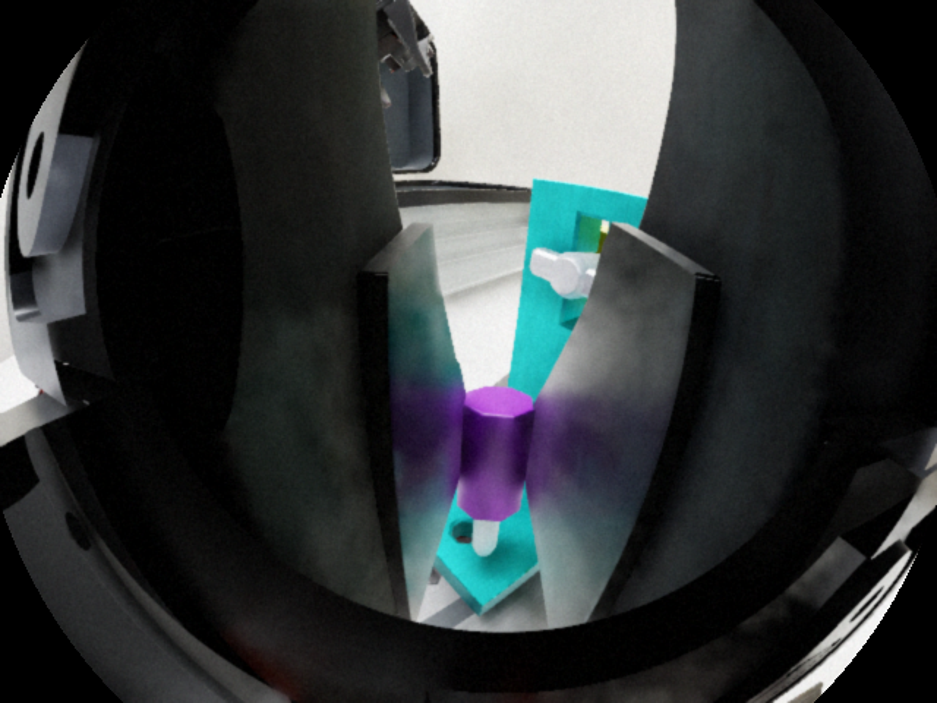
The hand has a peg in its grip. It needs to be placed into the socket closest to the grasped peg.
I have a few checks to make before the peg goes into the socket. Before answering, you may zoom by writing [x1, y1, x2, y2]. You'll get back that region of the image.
[390, 480, 540, 630]
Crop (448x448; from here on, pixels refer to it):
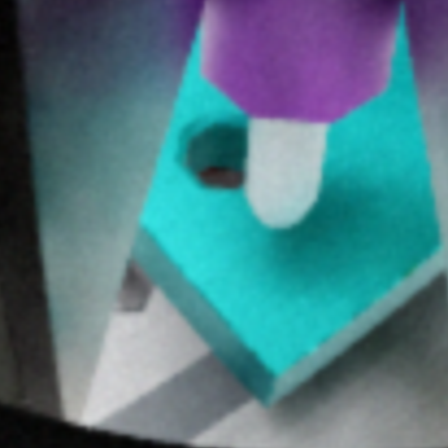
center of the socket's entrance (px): (225, 150)
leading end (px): (278, 212)
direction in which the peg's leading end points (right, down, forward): [-0.04, 0.96, 0.28]
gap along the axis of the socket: 2.6 mm
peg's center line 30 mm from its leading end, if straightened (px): (309, 65)
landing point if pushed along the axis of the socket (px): (276, 221)

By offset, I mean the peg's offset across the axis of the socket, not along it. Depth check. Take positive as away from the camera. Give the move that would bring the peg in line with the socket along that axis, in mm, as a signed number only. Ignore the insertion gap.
+8.7

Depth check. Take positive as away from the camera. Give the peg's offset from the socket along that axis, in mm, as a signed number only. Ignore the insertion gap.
-8.7

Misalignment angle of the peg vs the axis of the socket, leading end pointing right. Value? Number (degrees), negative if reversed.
2.6

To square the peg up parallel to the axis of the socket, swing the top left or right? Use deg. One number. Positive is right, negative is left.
2.6

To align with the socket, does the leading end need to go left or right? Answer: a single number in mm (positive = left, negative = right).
7.2

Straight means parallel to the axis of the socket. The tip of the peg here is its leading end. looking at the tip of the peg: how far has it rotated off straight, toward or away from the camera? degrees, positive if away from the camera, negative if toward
-13.2°

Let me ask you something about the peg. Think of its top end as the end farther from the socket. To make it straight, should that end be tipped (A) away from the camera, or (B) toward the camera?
B
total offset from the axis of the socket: 11.3 mm
